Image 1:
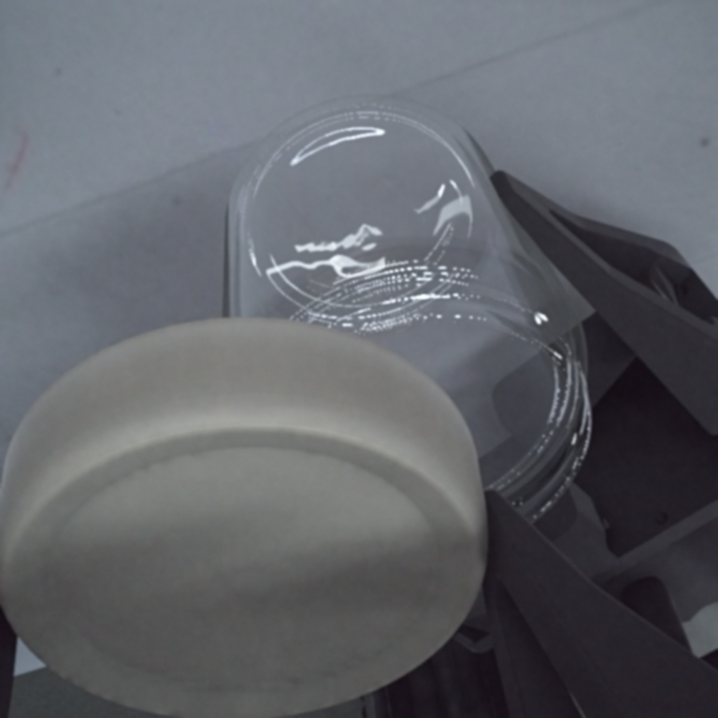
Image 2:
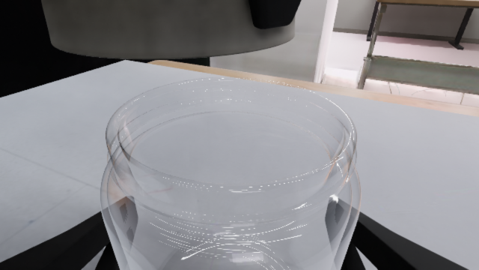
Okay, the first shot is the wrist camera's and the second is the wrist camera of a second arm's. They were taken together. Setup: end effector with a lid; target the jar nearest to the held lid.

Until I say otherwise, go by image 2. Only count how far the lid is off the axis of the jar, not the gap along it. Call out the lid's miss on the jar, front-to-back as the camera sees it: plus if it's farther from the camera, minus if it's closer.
+33 mm
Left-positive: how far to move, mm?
-16 mm
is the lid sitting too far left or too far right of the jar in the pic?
too far left
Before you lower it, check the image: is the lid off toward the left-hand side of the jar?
Yes
